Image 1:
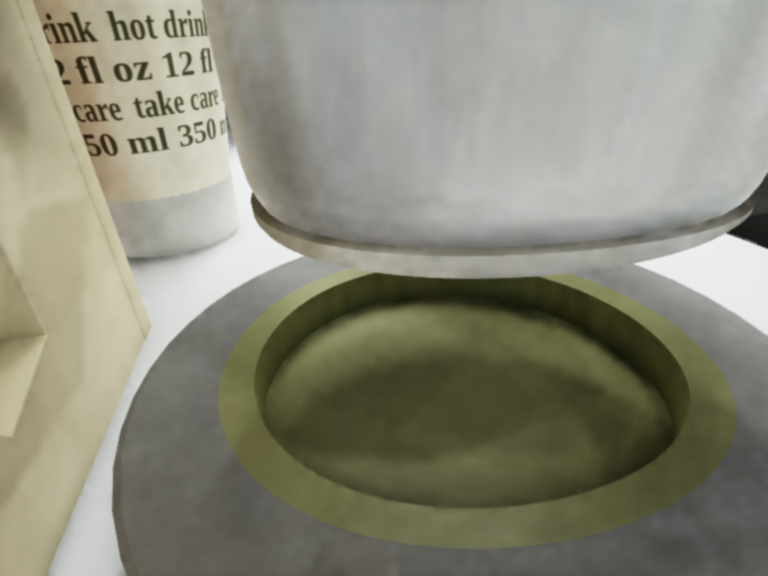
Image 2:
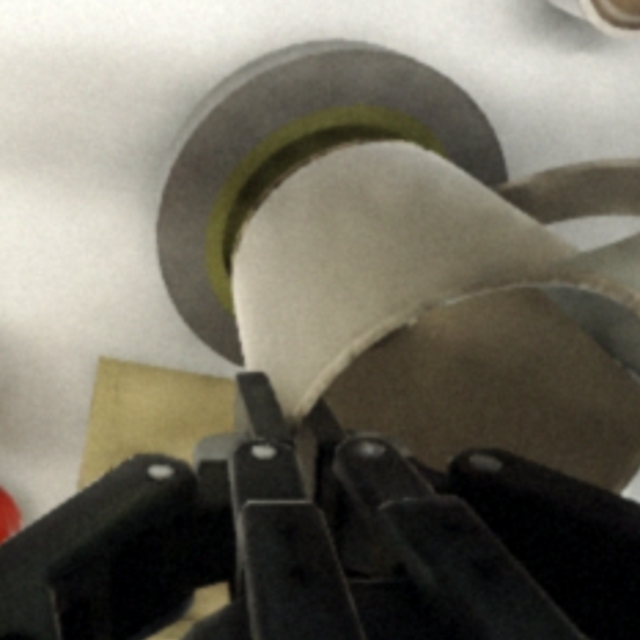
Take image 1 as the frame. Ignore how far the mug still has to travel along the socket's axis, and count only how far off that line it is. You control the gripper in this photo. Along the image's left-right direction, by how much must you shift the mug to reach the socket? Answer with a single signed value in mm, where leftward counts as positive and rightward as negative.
+3 mm

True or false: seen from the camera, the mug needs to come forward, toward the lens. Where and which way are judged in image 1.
True
